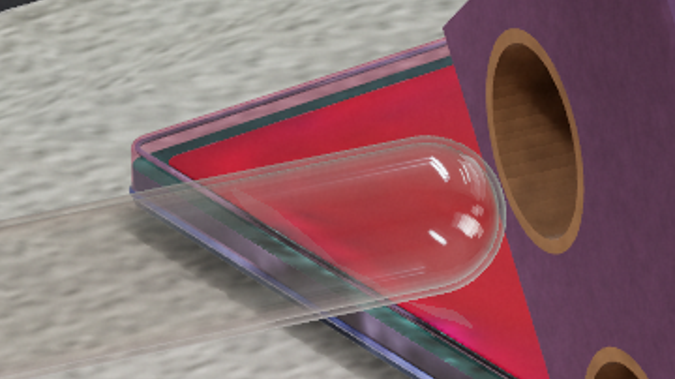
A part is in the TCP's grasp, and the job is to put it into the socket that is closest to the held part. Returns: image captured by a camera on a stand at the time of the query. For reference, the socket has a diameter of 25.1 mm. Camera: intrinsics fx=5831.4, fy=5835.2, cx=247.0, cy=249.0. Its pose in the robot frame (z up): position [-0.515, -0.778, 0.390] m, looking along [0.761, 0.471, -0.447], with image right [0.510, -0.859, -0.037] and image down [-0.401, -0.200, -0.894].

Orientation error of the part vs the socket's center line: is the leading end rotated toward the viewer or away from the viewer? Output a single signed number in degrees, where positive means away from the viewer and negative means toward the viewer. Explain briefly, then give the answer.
If it were straight, the part would be seen about 68° from end-on
It's seen about 75° from end-on
Its back end leans 75 - 68 = 7° away from the viewer, so its leading end points toward the viewer
So: -7
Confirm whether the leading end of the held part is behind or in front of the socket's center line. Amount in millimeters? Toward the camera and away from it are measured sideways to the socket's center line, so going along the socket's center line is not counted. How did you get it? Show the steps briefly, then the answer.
Leading end at [502, 200], socket at [534, 141]
Gap along the axis ≈ 6.5 mm
Pushed straight in, it lands at [549, 189]
Its miss has a component of 4.5 px toward the viewer
Scale that way ≈ 3.02 px/mm
Offset = 4.5 / 3.02 = 1.5 mm
So: 1.5 mm in front
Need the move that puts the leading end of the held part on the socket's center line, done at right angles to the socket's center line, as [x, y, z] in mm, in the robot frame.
[2.6, 3.4, 4.9]
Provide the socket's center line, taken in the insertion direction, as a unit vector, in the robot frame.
[0.80, -0.60, 0.00]
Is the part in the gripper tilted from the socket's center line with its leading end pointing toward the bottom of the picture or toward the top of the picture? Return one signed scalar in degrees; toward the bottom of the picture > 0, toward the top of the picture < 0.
+1
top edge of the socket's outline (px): [512, 43]
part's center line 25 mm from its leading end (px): [310, 239]
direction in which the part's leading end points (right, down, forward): [0.96, -0.20, 0.21]
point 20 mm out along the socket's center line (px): [387, 173]
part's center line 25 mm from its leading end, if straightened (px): [317, 240]
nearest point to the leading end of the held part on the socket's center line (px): [487, 151]
